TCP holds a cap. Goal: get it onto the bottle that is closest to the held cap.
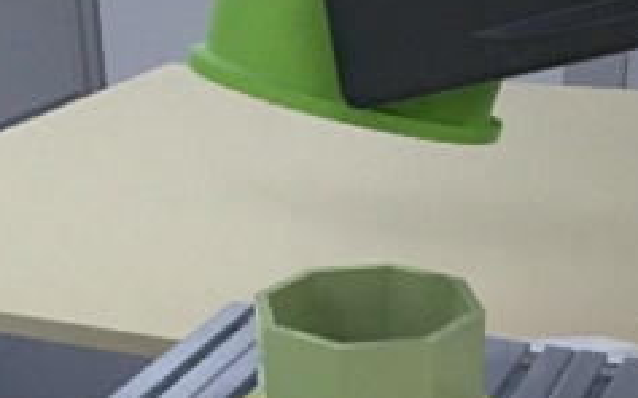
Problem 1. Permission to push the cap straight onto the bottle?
Not yet. Tilt the cap's top 14.5° to the left and 5.6° nearer to the camera, pivoting on its lower end. Shift the cap 3 mm to the right. Then slide it straight on.
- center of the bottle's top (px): (366, 302)
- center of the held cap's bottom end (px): (343, 100)
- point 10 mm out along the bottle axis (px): (367, 216)
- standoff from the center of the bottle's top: 23 mm
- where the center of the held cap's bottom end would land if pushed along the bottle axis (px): (343, 304)
